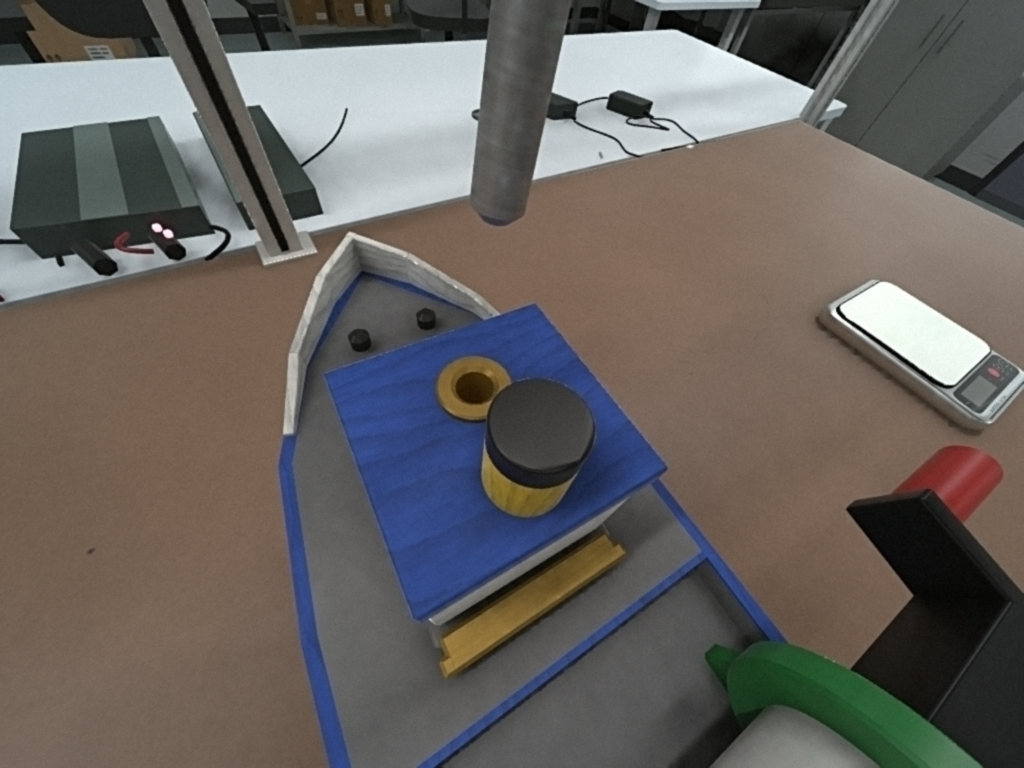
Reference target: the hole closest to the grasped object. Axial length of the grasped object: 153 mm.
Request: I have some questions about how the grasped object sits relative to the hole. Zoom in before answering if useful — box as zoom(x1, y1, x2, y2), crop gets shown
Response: zoom(170, 20, 720, 570)
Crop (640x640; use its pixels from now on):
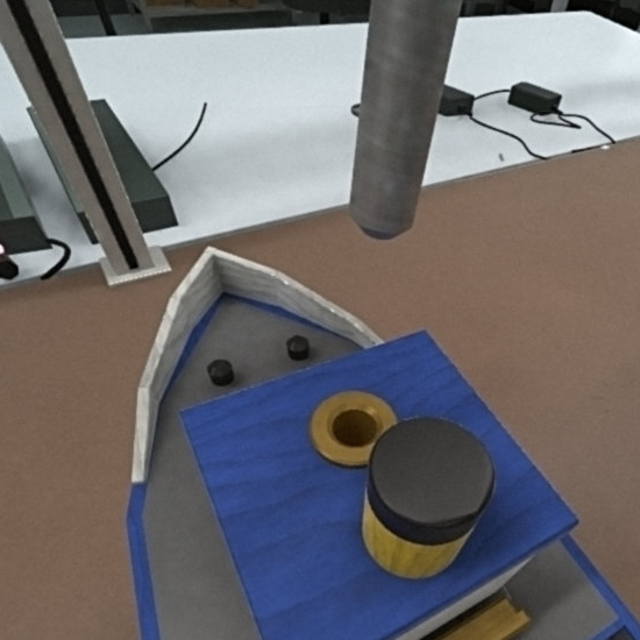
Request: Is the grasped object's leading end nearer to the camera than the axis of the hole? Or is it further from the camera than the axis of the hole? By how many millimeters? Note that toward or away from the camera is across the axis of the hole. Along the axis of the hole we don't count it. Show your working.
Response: Leading end at (378, 231), hole at (354, 424)
Gap along the axis ≈ 37.4 mm
Pushed straight in, it lands at (366, 409)
Its miss has a component of 15.2 px further from the camera
Scale that way ≈ 4.25 px/mm
Offset = 15.2 / 4.25 = 3.6 mm
Final answer: 3.6 mm further
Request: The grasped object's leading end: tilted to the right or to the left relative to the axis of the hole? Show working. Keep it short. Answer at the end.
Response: Leading end at (378, 231)
10 mm back along its center line: (393, 141)
If it were straight, that would be at (385, 144)
The difference has a component of 8.5 px to the right
At about 9.33 px/mm, that's 8.5 / 9.33 = 0.9 mm
Its tail end leans asin(0.9 / 10) = 5° that way, so its leading end points to the left
Final answer: Left
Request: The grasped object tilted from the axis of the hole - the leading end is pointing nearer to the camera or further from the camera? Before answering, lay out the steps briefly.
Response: Leading end at (378, 231)
10 mm back along its center line: (393, 141)
If it were straight, that would be at (385, 144)
The difference has a component of 4.8 px further from the camera
At about 4.25 px/mm, that's 4.8 / 4.25 = 1.1 mm
Its tail end leans asin(1.1 / 10) = 6° that way, so its leading end points nearer to the camera
Final answer: Nearer
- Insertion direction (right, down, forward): [-0.10, 0.57, 0.81]
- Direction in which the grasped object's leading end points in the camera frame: [-0.19, 0.65, 0.73]
